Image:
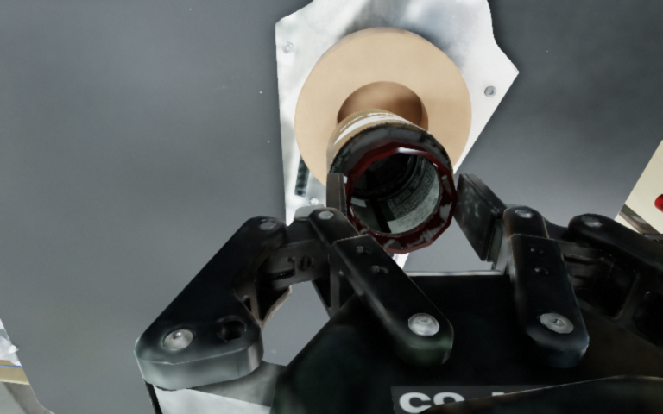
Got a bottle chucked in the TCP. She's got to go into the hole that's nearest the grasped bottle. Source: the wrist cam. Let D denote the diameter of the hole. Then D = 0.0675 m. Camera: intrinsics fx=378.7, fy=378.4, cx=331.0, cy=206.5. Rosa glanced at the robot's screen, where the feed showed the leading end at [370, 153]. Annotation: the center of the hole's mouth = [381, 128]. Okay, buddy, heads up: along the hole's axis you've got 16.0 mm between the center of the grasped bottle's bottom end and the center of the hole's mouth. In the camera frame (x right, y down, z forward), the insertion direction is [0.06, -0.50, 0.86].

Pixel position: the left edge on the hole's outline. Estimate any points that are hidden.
[336, 135]
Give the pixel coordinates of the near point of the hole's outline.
[375, 81]
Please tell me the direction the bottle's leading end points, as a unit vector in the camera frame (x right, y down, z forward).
[-0.02, -0.32, 0.95]
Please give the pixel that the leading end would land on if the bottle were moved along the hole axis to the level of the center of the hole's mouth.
[370, 145]
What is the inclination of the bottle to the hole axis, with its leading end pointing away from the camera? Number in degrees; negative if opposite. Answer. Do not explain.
10.3
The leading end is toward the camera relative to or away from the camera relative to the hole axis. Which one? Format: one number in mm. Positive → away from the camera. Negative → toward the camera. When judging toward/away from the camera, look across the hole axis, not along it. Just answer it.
12
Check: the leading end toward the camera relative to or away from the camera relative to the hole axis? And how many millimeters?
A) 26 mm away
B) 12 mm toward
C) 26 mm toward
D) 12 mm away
D
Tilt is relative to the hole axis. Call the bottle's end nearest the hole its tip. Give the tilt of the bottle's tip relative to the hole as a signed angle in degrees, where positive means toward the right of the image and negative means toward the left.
-6.1°
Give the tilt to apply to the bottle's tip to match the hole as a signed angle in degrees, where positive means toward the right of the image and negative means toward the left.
+6.1°
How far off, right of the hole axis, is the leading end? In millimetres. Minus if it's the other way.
-10
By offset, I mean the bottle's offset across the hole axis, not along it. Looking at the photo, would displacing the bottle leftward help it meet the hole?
No
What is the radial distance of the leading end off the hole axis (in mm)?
15
